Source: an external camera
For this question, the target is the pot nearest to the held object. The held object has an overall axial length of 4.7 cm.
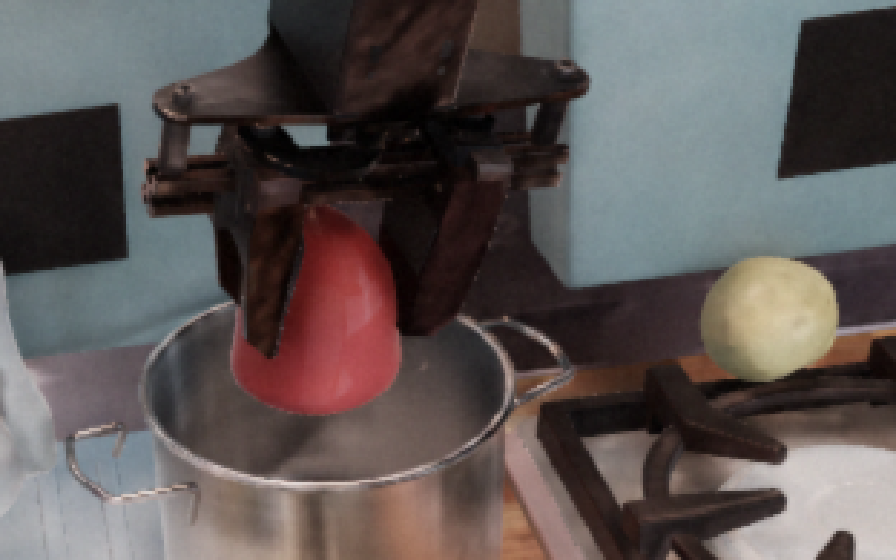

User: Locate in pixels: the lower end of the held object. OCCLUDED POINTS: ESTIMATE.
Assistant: (318, 377)

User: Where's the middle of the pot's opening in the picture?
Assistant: (324, 376)

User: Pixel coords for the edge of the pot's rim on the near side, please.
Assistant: (329, 481)

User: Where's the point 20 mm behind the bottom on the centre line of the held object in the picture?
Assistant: (317, 305)

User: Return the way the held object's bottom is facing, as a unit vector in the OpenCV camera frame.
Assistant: [0.08, 0.90, 0.43]

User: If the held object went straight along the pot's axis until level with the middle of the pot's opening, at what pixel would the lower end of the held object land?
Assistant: (319, 385)

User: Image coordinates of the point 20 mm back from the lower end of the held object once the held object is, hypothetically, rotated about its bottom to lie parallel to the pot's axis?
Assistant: (315, 307)

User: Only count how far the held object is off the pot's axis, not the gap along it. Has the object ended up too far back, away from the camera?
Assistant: No

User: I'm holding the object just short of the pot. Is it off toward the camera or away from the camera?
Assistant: It's off toward the camera.

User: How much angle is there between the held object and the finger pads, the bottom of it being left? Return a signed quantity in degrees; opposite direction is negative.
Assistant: -6

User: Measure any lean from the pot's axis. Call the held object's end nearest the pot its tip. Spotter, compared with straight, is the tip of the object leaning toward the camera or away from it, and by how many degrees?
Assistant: Toward the camera, 4°

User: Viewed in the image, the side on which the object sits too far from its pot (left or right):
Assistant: Left

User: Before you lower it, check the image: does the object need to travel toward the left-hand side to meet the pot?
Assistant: No

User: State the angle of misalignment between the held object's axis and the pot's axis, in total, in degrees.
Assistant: 4°
